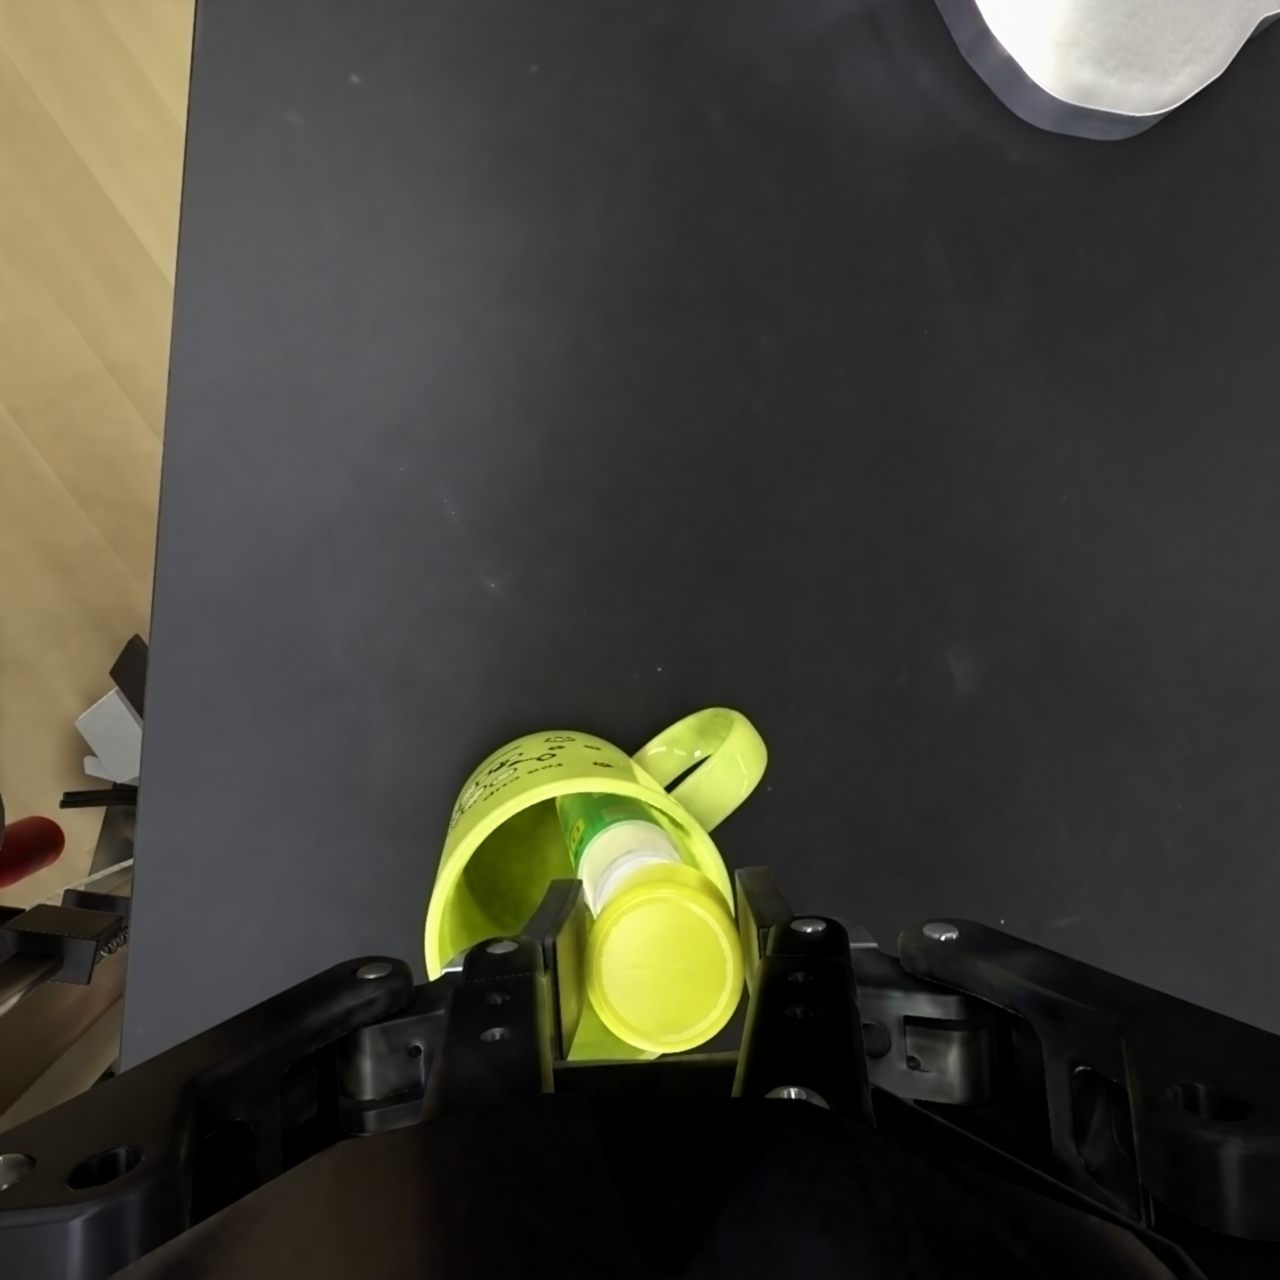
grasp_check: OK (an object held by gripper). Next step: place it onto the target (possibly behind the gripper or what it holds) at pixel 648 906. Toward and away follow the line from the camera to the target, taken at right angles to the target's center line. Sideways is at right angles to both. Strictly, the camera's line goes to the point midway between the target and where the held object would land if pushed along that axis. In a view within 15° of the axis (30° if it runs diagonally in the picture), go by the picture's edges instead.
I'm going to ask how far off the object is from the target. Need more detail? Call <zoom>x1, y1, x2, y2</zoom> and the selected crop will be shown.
<zoom>520, 800, 810, 1090</zoom>
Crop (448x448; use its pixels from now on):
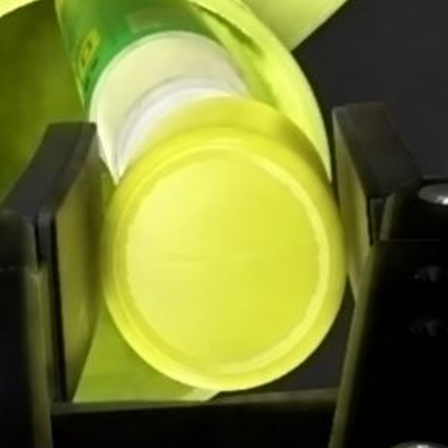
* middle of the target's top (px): [198, 165]
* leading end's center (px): [226, 205]
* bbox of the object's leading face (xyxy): [121, 96, 332, 317]
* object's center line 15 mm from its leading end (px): [224, 230]
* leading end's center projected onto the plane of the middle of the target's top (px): [198, 154]
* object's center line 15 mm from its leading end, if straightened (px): [251, 252]
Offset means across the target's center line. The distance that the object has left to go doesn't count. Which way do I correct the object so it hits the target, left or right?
left
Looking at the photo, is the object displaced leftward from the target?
No
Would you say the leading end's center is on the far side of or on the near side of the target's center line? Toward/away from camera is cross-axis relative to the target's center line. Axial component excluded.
near side
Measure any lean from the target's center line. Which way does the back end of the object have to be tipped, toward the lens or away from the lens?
Away from the lens
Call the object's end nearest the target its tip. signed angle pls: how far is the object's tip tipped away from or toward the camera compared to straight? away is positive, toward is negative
+16°
